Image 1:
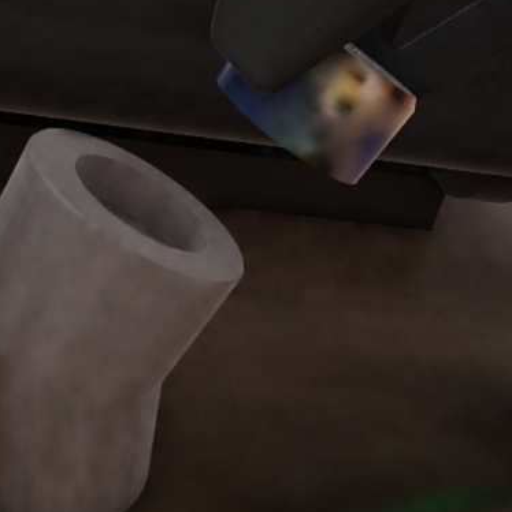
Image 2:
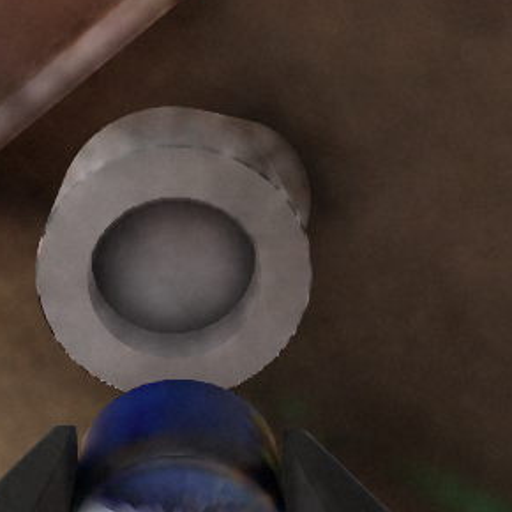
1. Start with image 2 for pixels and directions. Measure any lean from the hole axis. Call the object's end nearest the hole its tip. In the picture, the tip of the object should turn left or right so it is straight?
left
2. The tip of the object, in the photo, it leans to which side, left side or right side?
right
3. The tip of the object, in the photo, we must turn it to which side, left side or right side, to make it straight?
left
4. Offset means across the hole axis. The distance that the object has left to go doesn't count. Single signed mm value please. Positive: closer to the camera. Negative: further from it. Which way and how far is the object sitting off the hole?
-17.6
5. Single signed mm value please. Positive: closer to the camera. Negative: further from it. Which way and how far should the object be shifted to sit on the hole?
17.6
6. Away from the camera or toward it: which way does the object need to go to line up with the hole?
toward
